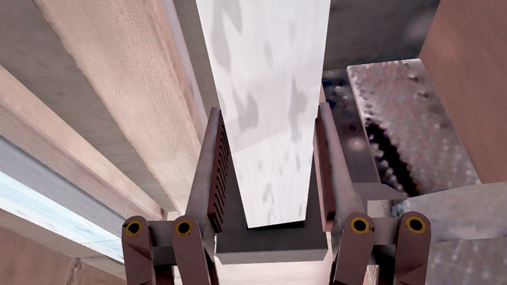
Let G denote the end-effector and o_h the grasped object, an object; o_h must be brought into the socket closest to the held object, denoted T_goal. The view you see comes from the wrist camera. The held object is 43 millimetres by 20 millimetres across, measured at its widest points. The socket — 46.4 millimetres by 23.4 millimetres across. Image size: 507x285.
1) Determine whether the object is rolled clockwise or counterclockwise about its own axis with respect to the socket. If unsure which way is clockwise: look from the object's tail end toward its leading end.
Counterclockwise
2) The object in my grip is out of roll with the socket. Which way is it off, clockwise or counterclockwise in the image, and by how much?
Counterclockwise, by 6°.
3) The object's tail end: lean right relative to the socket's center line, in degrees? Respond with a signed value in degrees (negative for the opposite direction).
-1
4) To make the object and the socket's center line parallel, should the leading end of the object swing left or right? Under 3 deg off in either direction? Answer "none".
none
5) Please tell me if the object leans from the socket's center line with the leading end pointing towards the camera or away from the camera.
Towards
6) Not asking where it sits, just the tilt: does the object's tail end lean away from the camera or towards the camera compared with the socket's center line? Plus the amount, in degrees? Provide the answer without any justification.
Away, 4 deg
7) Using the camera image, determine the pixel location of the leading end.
(274, 212)
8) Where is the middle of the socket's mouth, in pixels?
(274, 213)
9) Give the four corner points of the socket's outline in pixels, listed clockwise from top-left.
(244, 201), (302, 198), (306, 227), (244, 230)
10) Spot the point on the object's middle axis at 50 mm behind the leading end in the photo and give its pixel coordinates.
(272, 177)
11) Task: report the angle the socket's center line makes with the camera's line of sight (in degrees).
21 deg
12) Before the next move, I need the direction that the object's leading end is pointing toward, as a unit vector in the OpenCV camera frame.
[0.08, 0.61, 0.79]
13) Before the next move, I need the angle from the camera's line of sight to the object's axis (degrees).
26 deg
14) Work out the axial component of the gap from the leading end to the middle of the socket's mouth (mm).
3.9 mm
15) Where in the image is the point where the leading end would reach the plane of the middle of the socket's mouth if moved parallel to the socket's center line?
(274, 214)
